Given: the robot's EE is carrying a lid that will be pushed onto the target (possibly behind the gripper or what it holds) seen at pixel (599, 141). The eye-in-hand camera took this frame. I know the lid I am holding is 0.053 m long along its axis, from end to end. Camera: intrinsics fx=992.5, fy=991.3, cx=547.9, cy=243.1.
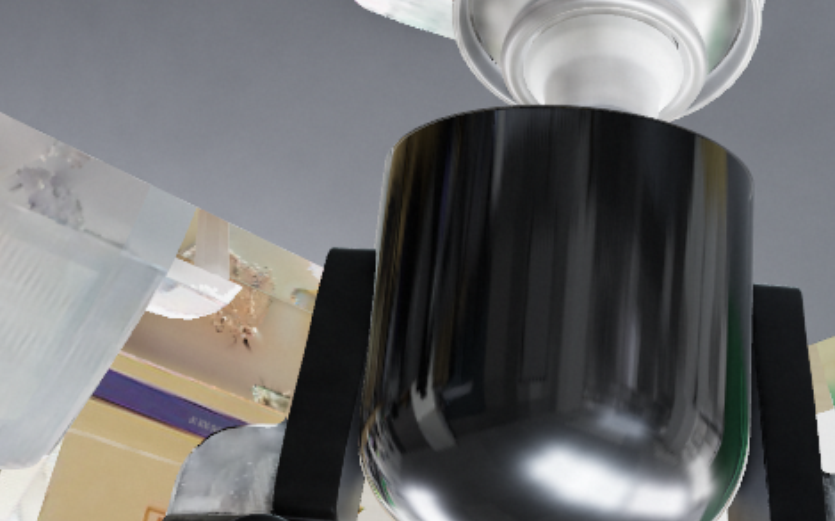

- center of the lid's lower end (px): [568, 187]
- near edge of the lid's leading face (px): [569, 103]
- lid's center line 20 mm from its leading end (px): [558, 321]
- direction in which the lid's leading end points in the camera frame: [0.07, -0.94, 0.32]
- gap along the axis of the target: 9.5 mm
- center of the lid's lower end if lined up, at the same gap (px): [597, 191]
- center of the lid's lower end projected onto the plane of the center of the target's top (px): [572, 136]
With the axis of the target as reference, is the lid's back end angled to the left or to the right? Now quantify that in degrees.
0.7° left
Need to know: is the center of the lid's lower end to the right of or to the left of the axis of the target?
left
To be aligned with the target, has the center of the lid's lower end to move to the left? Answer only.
no
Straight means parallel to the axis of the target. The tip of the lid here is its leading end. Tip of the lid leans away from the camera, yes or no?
No
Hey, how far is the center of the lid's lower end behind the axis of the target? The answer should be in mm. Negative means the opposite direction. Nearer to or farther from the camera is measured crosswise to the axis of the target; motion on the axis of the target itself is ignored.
-0.8
